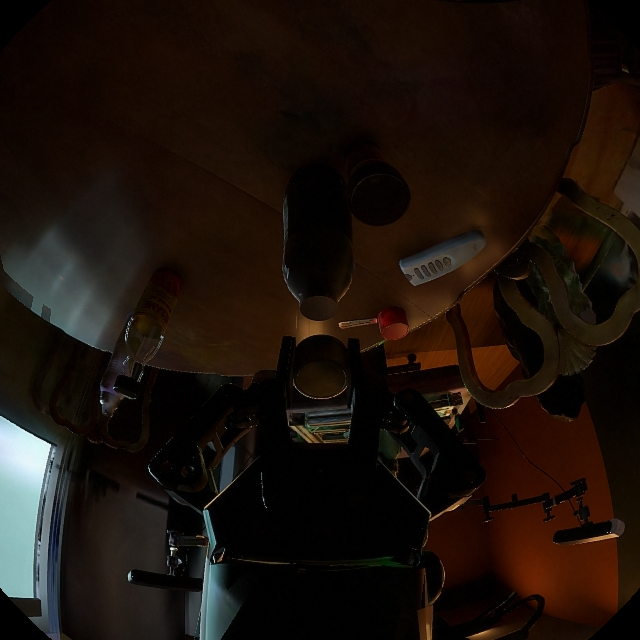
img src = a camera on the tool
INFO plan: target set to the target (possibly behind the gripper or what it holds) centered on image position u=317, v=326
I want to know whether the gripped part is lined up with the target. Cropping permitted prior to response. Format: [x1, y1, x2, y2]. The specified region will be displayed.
[270, 250, 410, 390]
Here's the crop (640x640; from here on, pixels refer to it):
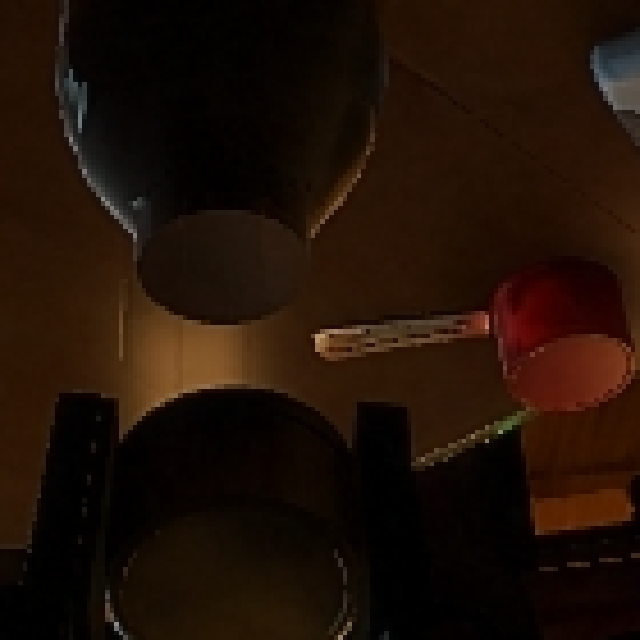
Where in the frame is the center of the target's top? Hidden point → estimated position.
x=216, y=349
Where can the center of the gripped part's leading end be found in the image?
x=232, y=488
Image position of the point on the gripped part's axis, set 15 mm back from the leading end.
x=233, y=566
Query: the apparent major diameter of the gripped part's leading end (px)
247
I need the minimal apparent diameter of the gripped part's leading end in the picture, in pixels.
193
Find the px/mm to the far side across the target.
4.5
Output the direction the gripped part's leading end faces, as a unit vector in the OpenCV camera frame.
[-0.01, -0.54, 0.84]
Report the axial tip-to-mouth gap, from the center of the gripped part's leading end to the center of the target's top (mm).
17.5
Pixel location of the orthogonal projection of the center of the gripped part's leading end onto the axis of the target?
x=217, y=458
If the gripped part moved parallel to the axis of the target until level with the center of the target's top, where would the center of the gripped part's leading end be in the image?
x=231, y=382
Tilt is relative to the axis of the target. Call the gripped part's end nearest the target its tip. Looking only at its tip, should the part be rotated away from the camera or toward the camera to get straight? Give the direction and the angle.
Toward the camera, 18.4°
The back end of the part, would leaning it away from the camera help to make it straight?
Yes
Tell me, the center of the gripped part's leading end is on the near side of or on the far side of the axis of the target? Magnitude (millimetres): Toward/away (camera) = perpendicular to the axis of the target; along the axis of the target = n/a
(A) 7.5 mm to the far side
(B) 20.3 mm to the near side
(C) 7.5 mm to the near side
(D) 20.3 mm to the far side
A
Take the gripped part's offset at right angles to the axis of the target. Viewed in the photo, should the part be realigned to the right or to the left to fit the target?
Left
